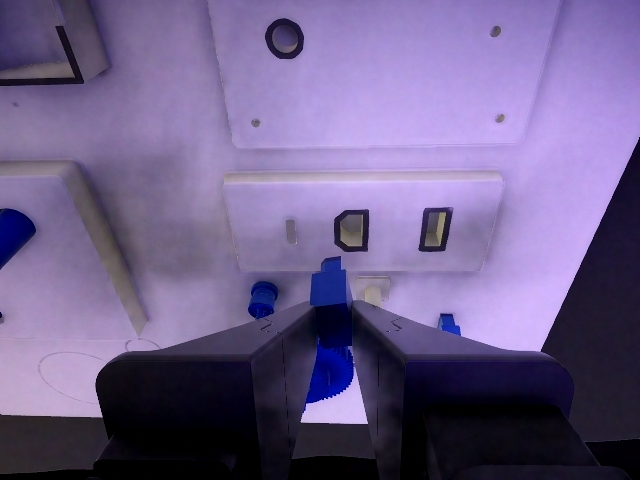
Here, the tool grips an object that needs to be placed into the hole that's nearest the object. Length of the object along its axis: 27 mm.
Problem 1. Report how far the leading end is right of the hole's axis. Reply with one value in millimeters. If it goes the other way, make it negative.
-6.9
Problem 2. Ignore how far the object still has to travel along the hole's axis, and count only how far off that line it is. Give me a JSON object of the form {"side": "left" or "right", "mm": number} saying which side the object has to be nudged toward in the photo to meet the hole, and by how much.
{"side": "right", "mm": 6.9}
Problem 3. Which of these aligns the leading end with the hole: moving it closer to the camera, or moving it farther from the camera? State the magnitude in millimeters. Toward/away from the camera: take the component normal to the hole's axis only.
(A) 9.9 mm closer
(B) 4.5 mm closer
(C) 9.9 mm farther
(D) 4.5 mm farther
D
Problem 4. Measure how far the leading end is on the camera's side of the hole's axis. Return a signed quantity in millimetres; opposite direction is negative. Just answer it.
4.5
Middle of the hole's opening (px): (351, 231)
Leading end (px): (334, 273)
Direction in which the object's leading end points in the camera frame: [0.03, -0.59, 0.80]
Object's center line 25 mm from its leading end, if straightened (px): (333, 324)
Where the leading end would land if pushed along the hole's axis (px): (336, 223)
